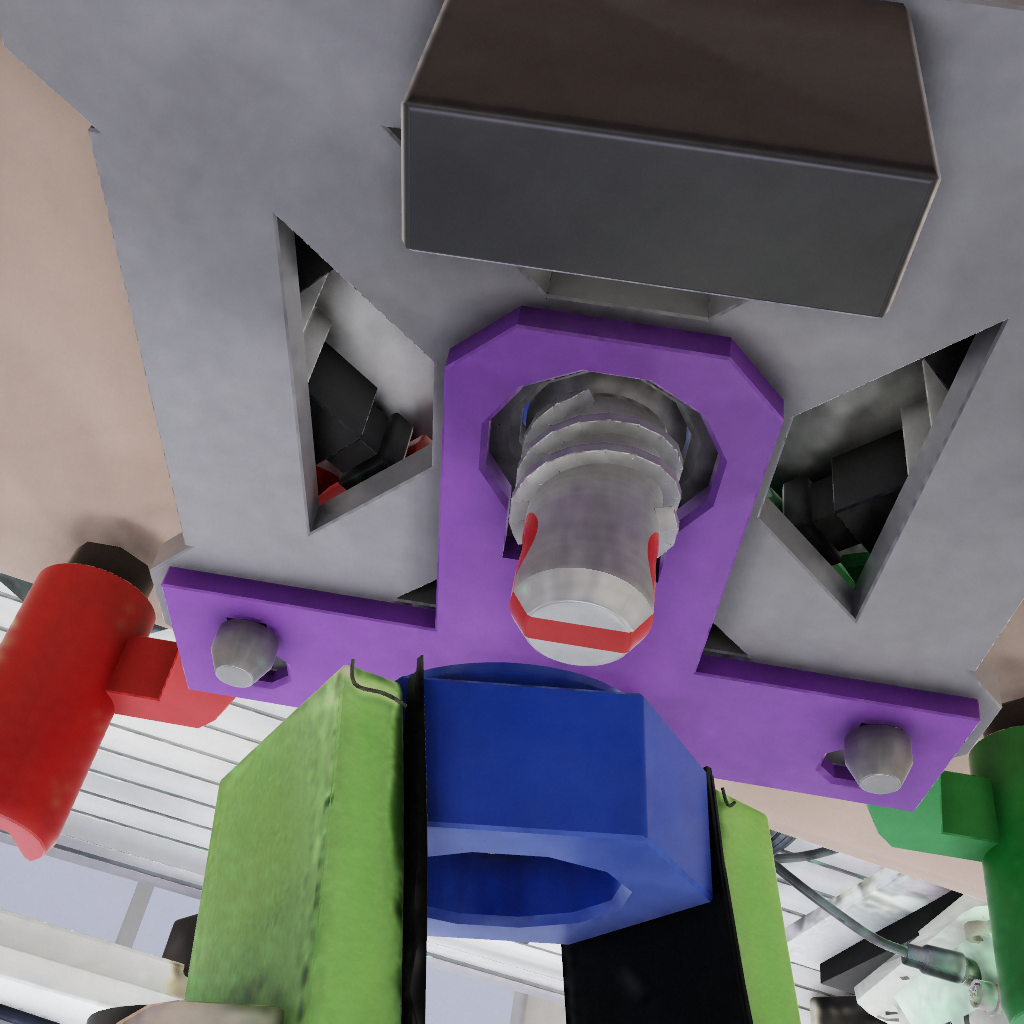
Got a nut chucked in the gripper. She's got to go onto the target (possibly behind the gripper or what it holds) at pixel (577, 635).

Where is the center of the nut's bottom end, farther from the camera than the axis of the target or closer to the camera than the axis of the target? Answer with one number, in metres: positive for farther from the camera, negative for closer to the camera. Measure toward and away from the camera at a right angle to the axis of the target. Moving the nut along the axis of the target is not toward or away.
-0.008

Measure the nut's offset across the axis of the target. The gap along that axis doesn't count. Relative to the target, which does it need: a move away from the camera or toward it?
away

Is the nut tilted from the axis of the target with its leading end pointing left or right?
Left

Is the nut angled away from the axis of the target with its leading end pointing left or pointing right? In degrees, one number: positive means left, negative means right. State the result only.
7

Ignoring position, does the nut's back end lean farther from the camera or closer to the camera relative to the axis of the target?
Farther

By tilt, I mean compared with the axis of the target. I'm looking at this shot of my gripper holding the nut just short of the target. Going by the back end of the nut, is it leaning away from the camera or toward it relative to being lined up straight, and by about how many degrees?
Away from the camera, 8°
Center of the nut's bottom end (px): [505, 722]
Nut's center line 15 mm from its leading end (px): [498, 881]
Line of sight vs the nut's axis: 67°
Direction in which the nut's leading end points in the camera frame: [0.04, -0.83, 0.56]
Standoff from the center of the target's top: 0.017 m
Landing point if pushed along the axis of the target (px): [529, 583]
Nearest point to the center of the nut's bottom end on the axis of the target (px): [559, 771]
